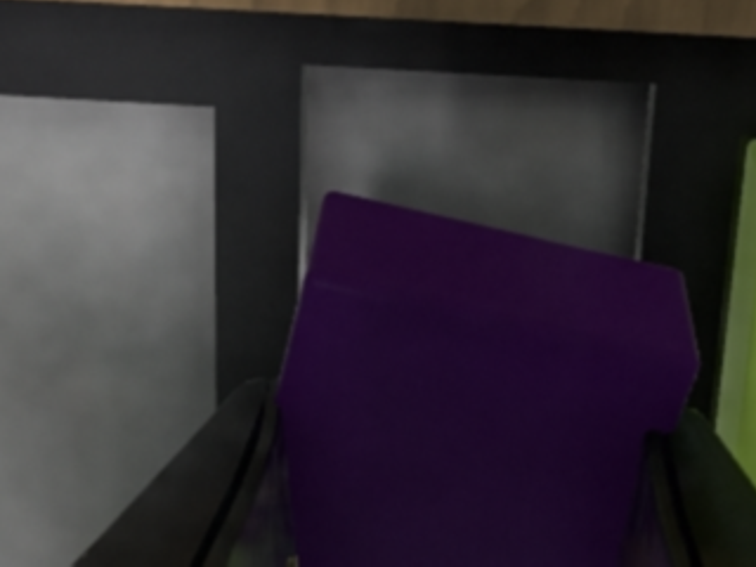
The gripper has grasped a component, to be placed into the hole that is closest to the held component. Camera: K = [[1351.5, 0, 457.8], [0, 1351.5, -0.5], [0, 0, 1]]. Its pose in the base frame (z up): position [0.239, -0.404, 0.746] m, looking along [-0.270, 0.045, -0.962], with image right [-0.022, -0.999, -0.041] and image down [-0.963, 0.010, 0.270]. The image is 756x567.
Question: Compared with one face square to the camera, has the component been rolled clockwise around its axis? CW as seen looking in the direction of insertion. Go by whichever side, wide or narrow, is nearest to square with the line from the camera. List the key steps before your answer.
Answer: Across its leading end, its midline runs from [290, 331] to [631, 406]
Square to the camera, that would run from [287, 359] to [638, 378]
So it's rolled about 12° clockwise
So: Yes
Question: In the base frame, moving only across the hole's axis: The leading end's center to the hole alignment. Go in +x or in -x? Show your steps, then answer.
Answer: Move right ≈ -0.2 mm, along [-0.09, -1.00, 0.00]
Move away from the camera ≈ -4.6 mm, along [-1.00, 0.09, 0.00]
x: -0.2 × -0.09 + -4.6 × -1.0 = 4.6 mm
So: +x
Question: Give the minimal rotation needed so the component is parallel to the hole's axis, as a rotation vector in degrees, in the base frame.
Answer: [0, 8, 0]
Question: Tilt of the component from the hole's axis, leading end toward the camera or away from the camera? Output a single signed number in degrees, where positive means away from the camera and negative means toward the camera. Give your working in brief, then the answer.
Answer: If it were straight, the component would be seen about 31° from end-on
It's seen about 39° from end-on
Its back end leans 39 - 31 = 8° away from the camera, so its leading end points toward the camera
So: -8
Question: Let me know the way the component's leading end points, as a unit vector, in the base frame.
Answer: [0.15, 0.00, -0.99]
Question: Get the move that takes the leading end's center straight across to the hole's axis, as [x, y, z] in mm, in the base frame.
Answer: [4.6, -0.2, 0.0]
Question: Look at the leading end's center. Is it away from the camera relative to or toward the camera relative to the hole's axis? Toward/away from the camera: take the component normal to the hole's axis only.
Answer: Away
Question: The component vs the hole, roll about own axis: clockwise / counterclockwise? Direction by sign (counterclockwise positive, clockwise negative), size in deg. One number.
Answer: -12
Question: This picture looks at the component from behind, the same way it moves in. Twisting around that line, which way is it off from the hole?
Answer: Clockwise.
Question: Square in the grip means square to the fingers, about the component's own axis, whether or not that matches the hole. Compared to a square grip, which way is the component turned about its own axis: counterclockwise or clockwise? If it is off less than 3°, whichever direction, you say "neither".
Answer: Clockwise
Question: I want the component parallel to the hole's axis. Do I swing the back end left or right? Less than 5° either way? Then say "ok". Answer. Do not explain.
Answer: ok
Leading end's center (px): [462, 369]
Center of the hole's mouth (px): [469, 236]
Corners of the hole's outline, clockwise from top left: [299, 63], [657, 82], [629, 398], [296, 378]
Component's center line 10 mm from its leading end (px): [457, 462]
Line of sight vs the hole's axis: 26°
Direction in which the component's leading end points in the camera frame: [0.04, -0.41, 0.91]
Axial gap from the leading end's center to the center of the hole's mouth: 13.9 mm
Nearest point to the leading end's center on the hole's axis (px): [464, 316]
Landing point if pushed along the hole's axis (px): [468, 284]
